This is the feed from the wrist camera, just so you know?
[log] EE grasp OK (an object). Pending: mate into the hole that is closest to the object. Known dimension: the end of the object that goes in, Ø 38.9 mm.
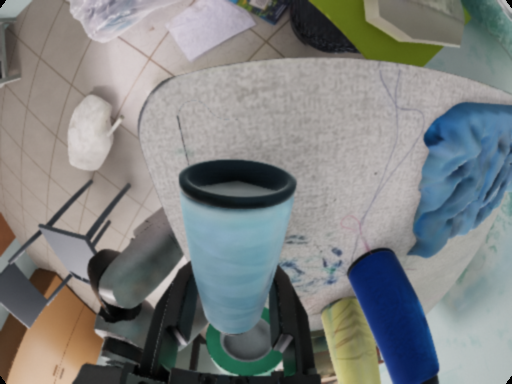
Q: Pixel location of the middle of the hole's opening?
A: (247, 337)
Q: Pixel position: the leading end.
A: (232, 319)
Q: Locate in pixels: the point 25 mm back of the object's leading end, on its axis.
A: (233, 299)
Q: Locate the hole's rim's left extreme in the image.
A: (221, 336)
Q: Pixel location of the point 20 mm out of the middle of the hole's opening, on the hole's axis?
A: (247, 328)
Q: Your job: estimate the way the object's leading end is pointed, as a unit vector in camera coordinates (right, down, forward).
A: [-0.08, 0.92, 0.39]
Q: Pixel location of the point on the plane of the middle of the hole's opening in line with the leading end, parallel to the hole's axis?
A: (233, 331)
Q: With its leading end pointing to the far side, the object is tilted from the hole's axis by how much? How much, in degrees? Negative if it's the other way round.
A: -9
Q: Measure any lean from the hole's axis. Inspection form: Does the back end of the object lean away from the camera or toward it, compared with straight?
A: The back end leans 9° away from the camera.
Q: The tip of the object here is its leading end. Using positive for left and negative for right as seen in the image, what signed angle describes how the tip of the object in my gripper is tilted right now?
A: 2°
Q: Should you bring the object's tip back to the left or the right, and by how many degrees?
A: The right, 2°
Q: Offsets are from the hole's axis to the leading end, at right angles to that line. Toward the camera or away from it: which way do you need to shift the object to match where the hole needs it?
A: Toward
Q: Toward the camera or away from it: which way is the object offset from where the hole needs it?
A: Away
